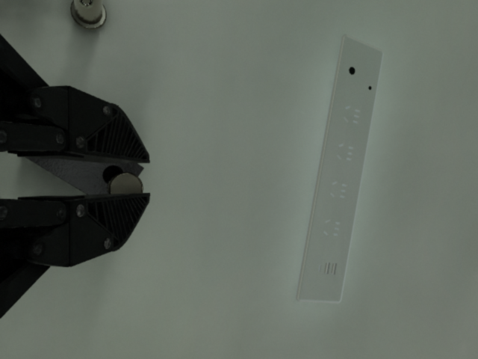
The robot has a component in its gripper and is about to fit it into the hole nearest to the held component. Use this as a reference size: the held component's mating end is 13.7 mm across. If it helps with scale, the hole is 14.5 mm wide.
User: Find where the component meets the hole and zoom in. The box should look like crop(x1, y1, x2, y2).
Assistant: crop(60, 150, 160, 250)
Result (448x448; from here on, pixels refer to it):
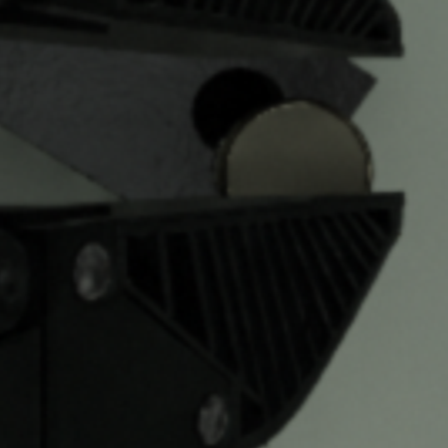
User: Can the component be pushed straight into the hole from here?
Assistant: No. Swing the component's back end 3 degrees toward the bottom of the picture, pivoting on its leading end. Move the component 2.1 mm to the left and 8.7 mm toward the top of the picture. Then slide it straight in.
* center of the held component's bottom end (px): (256, 169)
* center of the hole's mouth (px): (240, 113)
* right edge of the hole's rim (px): (288, 112)
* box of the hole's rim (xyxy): [191, 67, 288, 158]
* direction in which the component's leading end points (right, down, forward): [-0.40, 0.02, 0.91]
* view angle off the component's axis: 4 degrees
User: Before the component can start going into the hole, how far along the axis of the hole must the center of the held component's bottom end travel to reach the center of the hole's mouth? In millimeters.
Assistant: Unclear from nearly end-on: about 0 to 7 mm. A look from the side would help.
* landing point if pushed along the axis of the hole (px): (255, 167)
